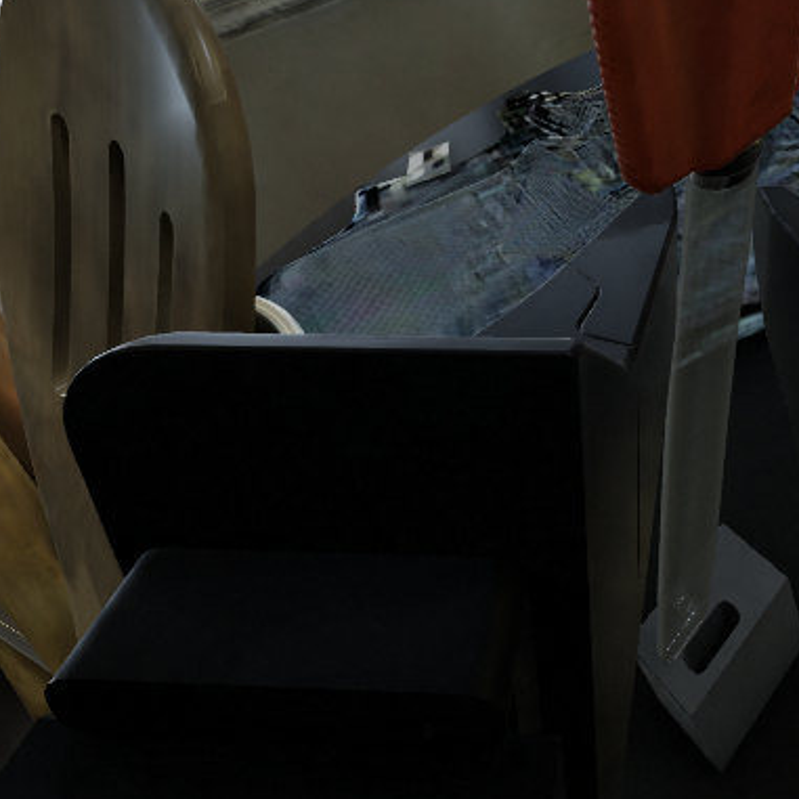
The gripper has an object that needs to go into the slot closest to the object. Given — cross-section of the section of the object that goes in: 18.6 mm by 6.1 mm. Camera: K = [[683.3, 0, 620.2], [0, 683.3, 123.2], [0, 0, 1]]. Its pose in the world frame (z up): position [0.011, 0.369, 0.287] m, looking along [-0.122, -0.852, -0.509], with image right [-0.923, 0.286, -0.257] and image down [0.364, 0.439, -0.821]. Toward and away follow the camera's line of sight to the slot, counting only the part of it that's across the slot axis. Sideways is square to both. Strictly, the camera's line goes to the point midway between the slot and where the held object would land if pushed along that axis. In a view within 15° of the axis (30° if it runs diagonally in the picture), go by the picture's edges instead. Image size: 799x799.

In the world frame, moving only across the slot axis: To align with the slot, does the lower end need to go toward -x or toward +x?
-x
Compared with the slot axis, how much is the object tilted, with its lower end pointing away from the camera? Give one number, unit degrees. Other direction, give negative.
8
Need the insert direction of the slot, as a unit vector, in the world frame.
[0.00, 0.00, -1.00]
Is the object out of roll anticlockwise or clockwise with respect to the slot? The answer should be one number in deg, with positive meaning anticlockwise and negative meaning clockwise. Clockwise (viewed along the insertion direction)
4
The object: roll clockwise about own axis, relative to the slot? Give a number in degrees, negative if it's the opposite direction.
-4
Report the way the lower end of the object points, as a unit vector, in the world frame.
[0.22, -0.11, -0.97]
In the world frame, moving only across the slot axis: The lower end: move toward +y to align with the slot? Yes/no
yes
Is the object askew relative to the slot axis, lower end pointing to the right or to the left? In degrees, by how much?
left, 12 deg
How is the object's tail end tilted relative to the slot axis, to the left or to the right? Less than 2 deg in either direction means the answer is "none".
right
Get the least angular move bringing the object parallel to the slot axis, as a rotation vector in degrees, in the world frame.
[6, 13, 0]
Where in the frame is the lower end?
(682, 634)
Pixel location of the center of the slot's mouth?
(711, 636)
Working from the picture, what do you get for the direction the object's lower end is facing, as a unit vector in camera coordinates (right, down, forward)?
[0.02, 0.83, 0.56]
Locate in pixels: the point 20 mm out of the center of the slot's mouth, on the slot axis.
(697, 603)
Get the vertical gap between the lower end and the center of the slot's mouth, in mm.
3.5 mm
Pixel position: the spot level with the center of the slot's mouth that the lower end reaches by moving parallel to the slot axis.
(685, 640)
